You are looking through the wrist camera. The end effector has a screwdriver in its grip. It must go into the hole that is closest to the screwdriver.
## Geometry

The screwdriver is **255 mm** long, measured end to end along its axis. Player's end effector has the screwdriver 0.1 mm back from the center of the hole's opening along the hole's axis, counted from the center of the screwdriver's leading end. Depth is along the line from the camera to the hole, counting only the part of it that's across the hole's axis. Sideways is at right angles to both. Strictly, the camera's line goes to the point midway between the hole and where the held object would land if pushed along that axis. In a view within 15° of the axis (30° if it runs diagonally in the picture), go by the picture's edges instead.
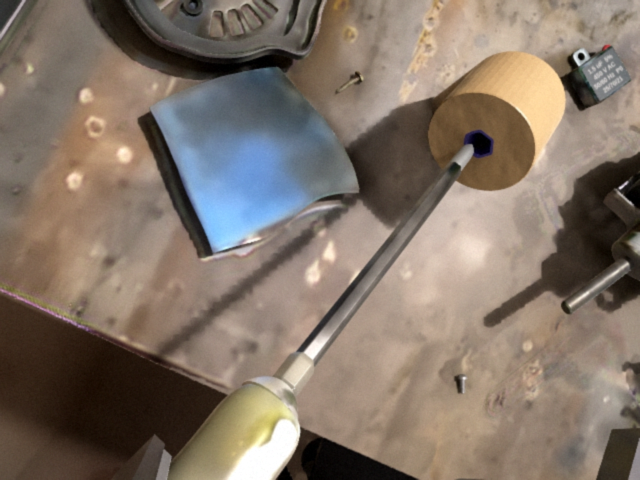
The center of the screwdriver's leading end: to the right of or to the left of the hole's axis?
left
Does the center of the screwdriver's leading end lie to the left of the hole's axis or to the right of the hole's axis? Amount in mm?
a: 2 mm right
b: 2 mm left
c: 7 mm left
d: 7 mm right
b
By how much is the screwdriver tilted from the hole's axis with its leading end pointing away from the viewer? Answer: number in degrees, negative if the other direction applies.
1
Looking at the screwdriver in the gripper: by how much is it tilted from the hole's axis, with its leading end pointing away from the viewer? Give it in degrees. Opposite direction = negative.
1
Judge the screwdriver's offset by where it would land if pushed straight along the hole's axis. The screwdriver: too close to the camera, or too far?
Too far
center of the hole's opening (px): (478, 144)
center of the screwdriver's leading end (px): (471, 145)
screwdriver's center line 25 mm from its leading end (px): (449, 173)
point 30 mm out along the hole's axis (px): (451, 179)
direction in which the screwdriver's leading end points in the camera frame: [0.54, -0.58, 0.61]
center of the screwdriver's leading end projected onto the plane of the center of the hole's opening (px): (471, 145)
